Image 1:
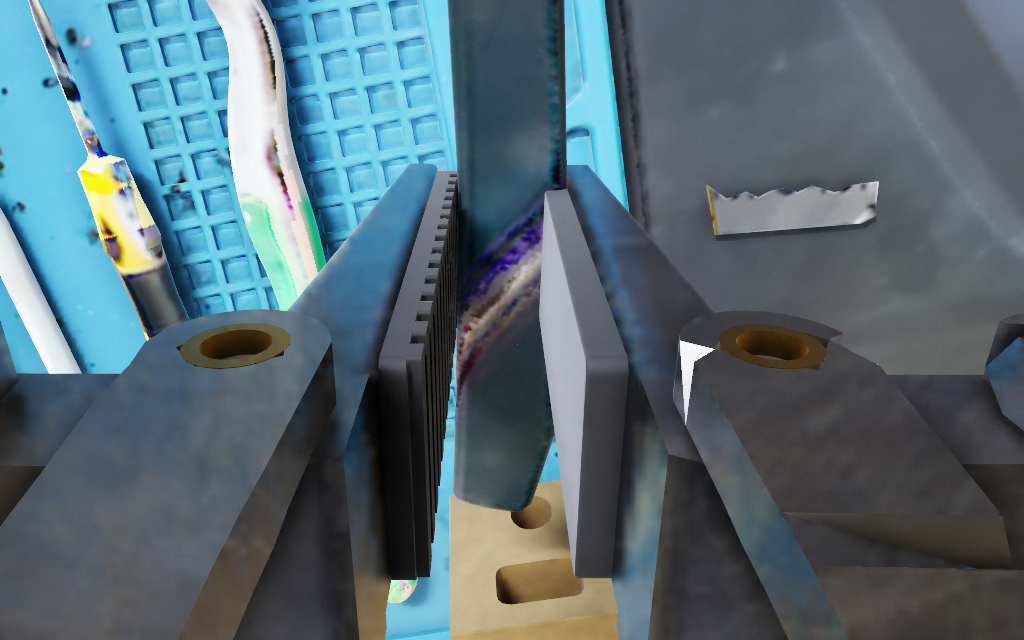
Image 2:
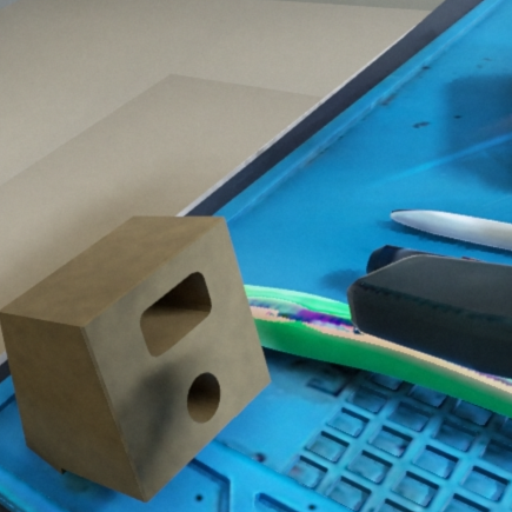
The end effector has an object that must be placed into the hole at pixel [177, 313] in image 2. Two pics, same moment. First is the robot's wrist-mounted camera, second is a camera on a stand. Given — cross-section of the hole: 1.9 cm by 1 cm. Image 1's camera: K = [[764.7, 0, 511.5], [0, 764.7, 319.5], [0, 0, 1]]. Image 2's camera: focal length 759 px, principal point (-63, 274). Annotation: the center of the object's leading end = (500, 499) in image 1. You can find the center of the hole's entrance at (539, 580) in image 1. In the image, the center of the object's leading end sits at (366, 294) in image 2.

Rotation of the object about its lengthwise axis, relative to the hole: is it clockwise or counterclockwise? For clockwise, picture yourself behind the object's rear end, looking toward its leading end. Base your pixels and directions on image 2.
clockwise

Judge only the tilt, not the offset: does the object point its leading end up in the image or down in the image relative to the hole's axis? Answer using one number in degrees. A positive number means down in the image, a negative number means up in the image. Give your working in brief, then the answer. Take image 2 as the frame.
Leading end at (366, 294)
10 mm back along its center line: (434, 306)
If it were straight, that would be at (440, 301)
The difference has a component of 5.8 px down in the image
At about 7.31 px/mm, that's 5.8 / 7.31 = 0.8 mm
Its rear end leans asin(0.8 / 10) = 5° that way, so its leading end points up in the image
Answer: -5

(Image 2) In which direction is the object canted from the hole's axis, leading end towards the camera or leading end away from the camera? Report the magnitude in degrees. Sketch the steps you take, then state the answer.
If it were straight, the object would be seen about 62° from end-on
It's seen about 56° from end-on
Its rear end leans 62 - 56 = 6° towards the camera, so its leading end points away from the camera
Answer: 6° away
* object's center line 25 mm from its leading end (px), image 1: (500, 397)
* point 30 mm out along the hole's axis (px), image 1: (523, 487)
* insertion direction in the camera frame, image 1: [0.13, 0.80, 0.58]
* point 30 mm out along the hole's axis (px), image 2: (336, 336)
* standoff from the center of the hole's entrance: 33.3 mm
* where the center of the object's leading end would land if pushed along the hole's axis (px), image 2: (183, 278)
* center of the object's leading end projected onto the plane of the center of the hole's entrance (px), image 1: (522, 604)

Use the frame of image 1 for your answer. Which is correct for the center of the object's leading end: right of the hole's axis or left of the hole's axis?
left

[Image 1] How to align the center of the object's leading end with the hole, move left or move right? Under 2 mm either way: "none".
right
